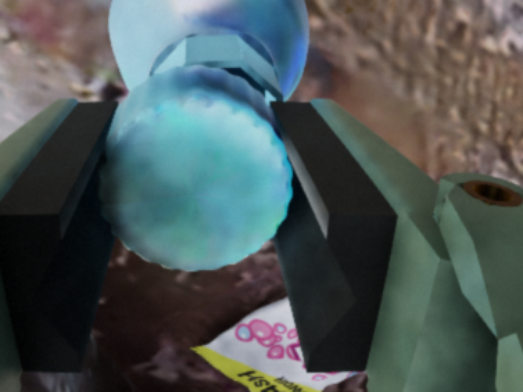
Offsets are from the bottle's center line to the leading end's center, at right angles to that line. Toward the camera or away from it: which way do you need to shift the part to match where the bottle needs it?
Toward
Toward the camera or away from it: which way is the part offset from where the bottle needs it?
Away
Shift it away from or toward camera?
Toward
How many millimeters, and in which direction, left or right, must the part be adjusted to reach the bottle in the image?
4.4 mm, right
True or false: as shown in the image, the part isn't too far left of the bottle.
False
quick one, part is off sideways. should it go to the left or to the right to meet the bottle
to the right
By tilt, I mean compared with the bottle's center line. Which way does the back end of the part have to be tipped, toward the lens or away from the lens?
Away from the lens
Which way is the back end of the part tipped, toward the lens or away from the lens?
Toward the lens
